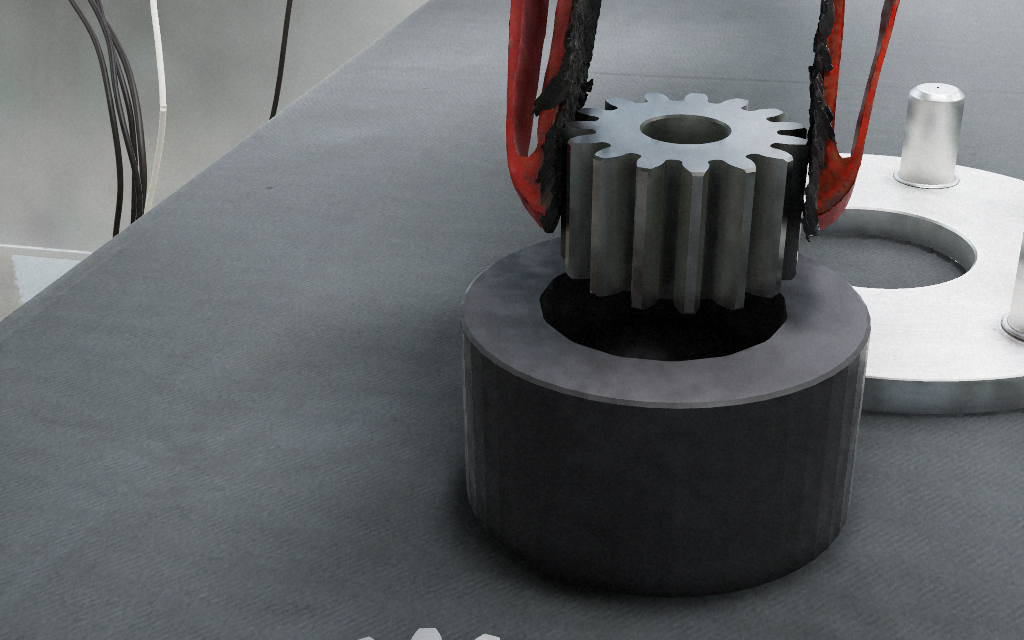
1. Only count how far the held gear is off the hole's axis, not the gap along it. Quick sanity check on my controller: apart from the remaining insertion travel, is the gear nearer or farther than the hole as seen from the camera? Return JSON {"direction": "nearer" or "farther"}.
{"direction": "farther"}
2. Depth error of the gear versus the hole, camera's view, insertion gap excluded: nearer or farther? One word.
farther
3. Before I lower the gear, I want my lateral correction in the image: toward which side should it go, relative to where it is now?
The left.
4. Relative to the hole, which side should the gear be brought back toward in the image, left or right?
Left
